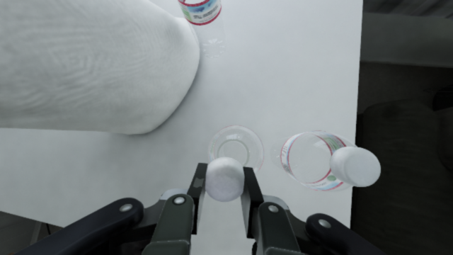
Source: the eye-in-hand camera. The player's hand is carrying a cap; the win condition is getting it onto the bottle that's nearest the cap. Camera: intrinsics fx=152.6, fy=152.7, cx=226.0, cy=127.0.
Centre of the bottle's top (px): [232, 155]
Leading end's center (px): [224, 175]
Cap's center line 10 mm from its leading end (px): [224, 182]
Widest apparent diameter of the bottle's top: 29 px
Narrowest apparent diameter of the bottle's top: 28 px

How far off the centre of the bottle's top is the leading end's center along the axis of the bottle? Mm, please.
Unclear when looking along the axis: about 2 to 15 mm. A look from the side would settle it.
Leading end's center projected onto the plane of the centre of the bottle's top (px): [226, 173]
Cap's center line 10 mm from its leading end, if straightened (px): [223, 178]

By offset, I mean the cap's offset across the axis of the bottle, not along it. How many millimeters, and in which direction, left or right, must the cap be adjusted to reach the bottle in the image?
5 mm, right

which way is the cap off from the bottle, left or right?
left

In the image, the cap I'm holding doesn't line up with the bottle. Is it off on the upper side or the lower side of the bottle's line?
lower

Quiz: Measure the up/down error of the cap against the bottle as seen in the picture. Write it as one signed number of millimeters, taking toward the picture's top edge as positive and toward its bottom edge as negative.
-14 mm

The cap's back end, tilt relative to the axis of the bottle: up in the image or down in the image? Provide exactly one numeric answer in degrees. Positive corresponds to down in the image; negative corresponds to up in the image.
+18

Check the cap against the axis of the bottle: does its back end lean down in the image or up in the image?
Down
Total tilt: 19 degrees
